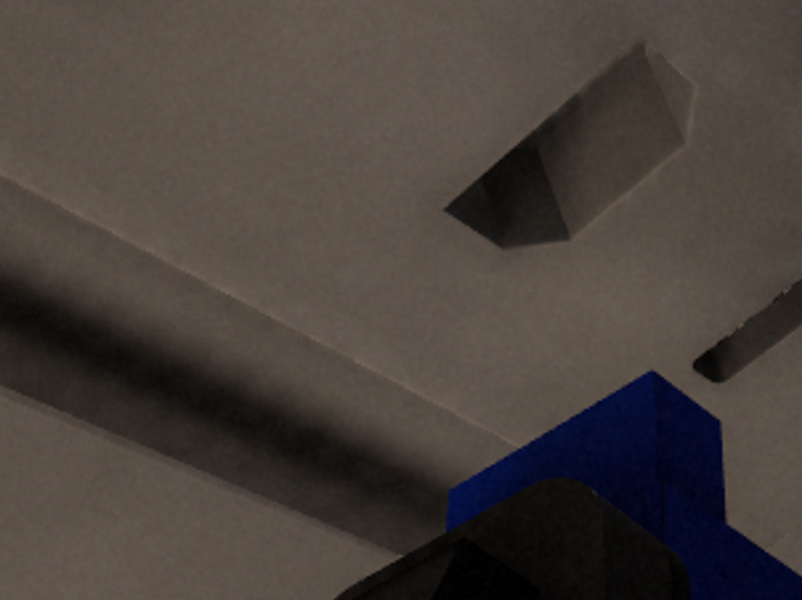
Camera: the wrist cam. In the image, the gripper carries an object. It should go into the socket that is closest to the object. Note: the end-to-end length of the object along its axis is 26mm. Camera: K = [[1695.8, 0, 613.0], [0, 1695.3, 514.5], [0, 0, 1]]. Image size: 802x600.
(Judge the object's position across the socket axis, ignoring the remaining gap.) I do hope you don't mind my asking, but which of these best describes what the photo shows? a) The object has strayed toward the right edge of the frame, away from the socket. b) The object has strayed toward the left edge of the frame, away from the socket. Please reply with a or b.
b

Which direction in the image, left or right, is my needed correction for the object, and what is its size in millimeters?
Right, 6.3 mm

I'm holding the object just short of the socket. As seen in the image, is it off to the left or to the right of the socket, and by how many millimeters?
To the left, 6.3 mm

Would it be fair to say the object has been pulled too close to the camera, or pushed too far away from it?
pulled

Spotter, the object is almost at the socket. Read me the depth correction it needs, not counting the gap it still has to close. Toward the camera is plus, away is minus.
-3.7 mm

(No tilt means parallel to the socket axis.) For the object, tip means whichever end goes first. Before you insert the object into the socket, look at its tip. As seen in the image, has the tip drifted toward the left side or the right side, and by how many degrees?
The right side, 15 degrees

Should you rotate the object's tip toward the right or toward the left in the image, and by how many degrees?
Toward the left, 15°

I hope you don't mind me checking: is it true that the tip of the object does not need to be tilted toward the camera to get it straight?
No

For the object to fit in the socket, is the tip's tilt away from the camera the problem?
Yes

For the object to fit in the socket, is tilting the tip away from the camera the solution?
No
